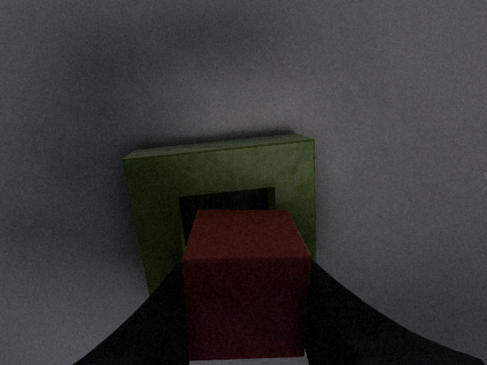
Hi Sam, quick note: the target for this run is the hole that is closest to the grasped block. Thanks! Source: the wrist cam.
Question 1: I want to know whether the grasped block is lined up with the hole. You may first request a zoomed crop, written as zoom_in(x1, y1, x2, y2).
zoom_in(150, 135, 380, 365)
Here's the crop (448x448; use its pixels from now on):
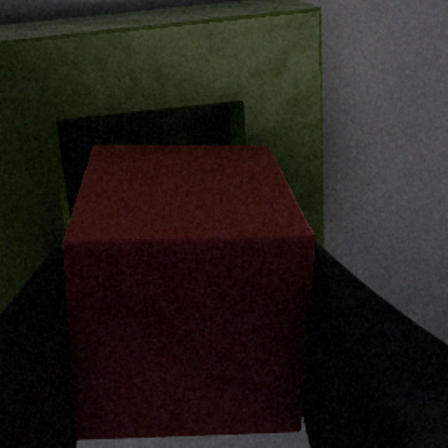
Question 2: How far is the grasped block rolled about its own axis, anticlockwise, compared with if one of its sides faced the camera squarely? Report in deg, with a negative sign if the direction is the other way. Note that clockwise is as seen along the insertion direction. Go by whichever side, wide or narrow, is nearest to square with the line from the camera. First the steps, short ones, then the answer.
Across its leading end, its midline runs from (95, 225) to (266, 222)
Square to the camera, that would run from (96, 230) to (266, 217)
So it's rolled about 4° clockwise
Answer: -4
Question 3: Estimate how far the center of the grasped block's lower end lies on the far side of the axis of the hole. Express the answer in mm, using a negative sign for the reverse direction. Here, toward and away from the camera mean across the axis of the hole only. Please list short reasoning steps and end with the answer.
Leading end at (181, 223), hole at (157, 198)
Gap along the axis ≈ 5.1 mm
Pushed straight in, it lands at (178, 213)
Its miss has a component of 21.2 px further from the camera
Scale that way ≈ 3.72 px/mm
Offset = 21.2 / 3.72 = 5.7 mm
Answer: +5.7
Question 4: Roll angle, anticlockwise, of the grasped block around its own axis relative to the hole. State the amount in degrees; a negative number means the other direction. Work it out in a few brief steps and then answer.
Across its leading end, its midline runs from (95, 225) to (266, 222)
Matched to the hole, that would run from (96, 231) to (266, 216)
So it's rolled about 5° clockwise
Answer: -5
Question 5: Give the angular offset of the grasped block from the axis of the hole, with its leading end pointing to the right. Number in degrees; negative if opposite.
+7
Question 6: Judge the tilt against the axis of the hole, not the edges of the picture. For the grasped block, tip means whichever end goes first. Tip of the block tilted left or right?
Right
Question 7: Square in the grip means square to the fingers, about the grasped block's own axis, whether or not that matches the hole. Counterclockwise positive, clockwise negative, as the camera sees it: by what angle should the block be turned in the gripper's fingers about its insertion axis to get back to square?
3°
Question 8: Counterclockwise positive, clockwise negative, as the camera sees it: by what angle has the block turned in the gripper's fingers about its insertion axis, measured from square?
-3°
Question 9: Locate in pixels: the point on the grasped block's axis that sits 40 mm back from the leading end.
(190, 342)
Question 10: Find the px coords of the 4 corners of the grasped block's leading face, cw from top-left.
(91, 144), (269, 142), (262, 295), (98, 299)
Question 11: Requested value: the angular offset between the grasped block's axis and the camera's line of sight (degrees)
29°
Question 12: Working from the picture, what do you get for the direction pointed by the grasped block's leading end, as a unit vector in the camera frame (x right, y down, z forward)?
[-0.04, -0.27, 0.96]
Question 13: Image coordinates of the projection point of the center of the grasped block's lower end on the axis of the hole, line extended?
(159, 207)
